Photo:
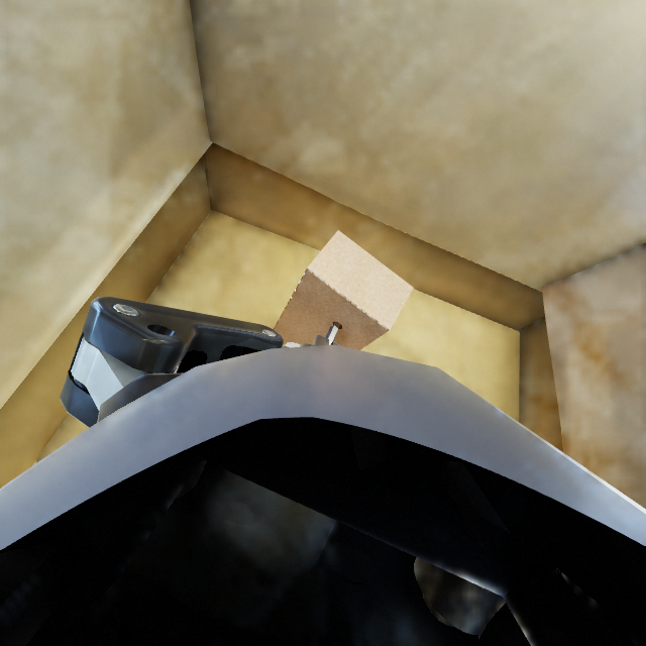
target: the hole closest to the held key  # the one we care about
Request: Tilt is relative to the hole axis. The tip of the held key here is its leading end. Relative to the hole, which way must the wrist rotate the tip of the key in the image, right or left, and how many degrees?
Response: Right, 8 degrees
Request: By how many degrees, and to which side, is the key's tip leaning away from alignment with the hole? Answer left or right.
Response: 8 degrees, left
